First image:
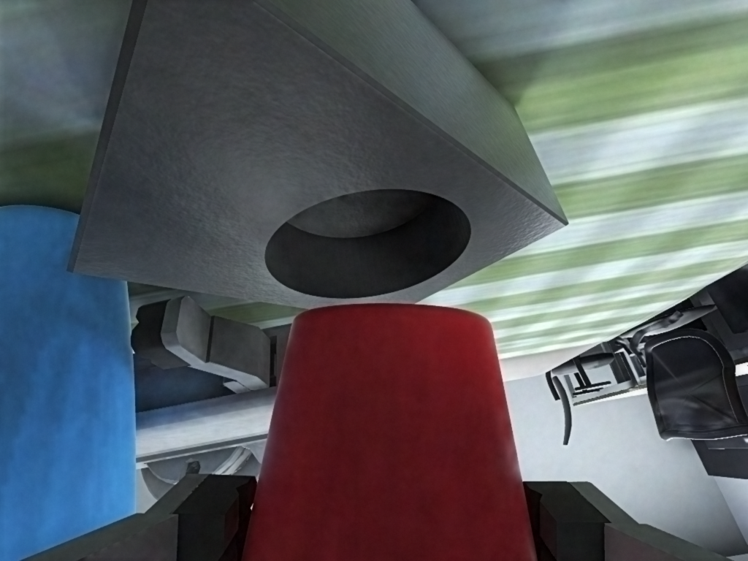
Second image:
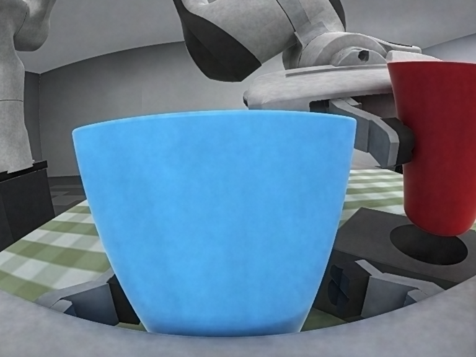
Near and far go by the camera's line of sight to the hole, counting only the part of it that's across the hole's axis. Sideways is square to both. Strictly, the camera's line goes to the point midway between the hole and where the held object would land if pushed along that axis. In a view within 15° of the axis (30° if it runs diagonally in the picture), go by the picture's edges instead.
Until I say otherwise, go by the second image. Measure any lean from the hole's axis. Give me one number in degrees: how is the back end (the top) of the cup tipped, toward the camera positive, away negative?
+15°
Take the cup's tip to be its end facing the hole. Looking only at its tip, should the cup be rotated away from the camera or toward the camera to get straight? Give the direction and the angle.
Toward the camera, 15°
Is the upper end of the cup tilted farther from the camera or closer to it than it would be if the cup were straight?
closer
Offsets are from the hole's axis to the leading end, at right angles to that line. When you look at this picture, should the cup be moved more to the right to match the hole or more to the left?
left
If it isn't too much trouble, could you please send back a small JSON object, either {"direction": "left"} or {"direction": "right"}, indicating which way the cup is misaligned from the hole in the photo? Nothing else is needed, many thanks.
{"direction": "right"}
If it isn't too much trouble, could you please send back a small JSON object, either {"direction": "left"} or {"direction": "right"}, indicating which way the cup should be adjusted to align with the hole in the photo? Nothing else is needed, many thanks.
{"direction": "left"}
